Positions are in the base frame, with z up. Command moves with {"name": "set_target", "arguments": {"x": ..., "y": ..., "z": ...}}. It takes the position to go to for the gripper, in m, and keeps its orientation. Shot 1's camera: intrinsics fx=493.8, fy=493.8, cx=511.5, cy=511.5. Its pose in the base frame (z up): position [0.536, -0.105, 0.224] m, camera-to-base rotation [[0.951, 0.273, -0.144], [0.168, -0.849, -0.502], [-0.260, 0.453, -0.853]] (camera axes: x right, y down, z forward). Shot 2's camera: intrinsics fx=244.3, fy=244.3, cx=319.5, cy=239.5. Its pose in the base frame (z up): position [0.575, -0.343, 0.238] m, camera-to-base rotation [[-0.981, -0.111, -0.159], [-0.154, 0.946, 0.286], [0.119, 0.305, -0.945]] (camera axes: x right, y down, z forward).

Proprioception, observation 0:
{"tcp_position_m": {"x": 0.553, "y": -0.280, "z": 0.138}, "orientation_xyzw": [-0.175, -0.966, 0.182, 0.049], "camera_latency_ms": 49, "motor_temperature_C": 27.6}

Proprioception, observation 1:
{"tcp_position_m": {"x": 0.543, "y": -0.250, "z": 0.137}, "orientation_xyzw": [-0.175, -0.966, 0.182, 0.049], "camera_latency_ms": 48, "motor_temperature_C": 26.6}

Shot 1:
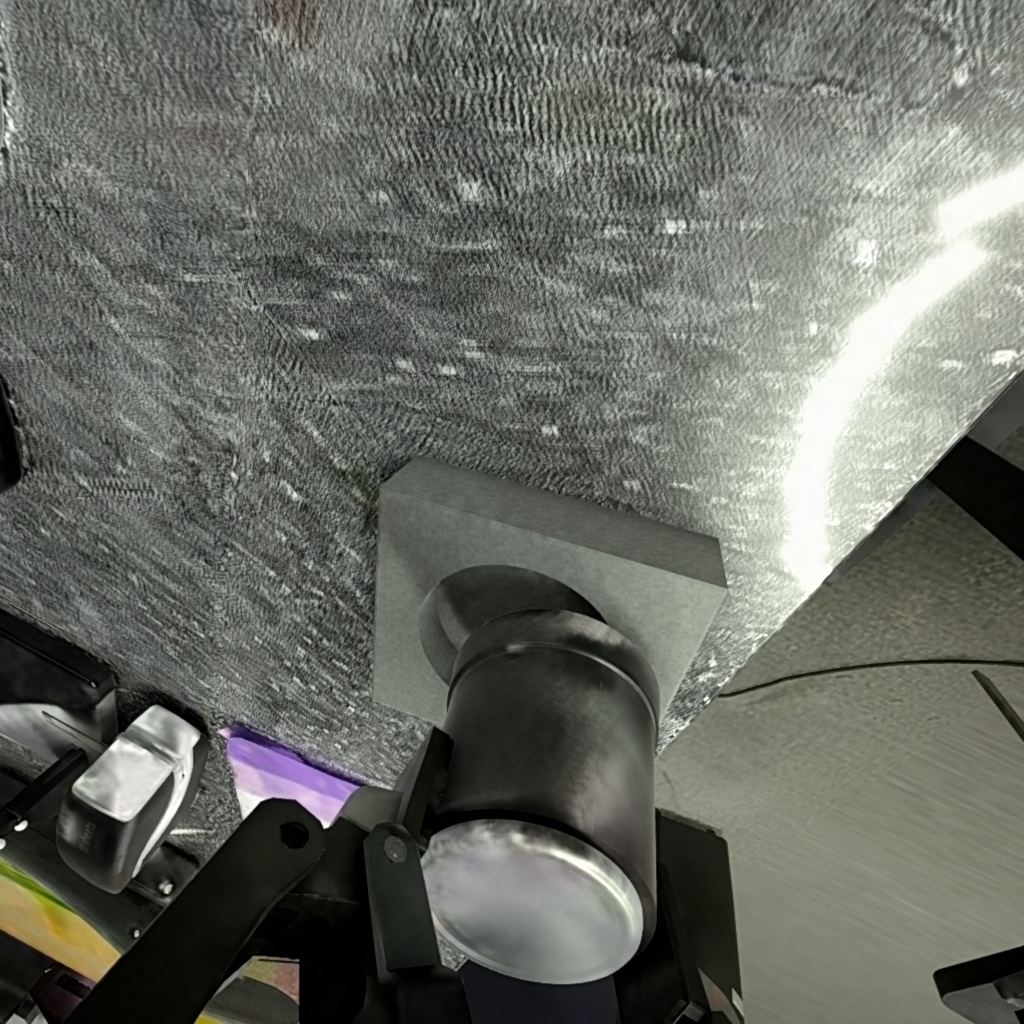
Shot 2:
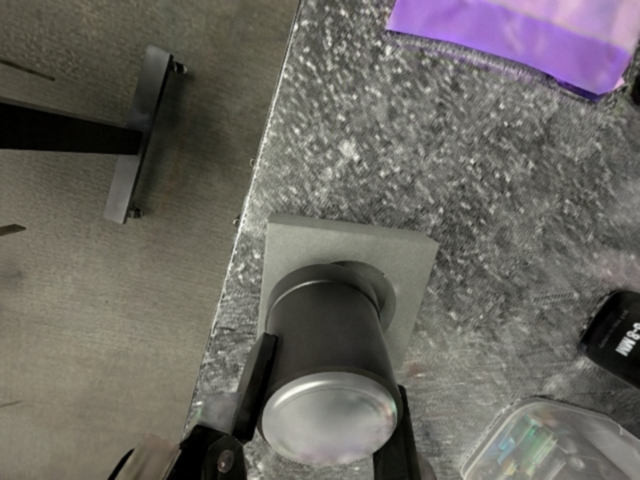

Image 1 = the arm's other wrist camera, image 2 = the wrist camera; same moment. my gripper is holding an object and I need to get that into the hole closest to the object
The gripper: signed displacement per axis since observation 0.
{"x": -0.010, "y": 0.030, "z": -0.001}
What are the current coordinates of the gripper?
{"x": 0.543, "y": -0.250, "z": 0.137}
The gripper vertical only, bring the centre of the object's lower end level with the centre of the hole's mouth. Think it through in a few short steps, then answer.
Now at {"x": 0.543, "y": -0.250, "z": 0.137}
Move by {"x": 0.000, "y": 0.000, "z": -0.010}
x: 0.543 + 0.000 = 0.543
y: -0.250 + 0.000 = -0.250
z: 0.137 - 0.010 = 0.127
Answer: {"name": "set_target", "arguments": {"x": 0.543, "y": -0.250, "z": 0.127}}
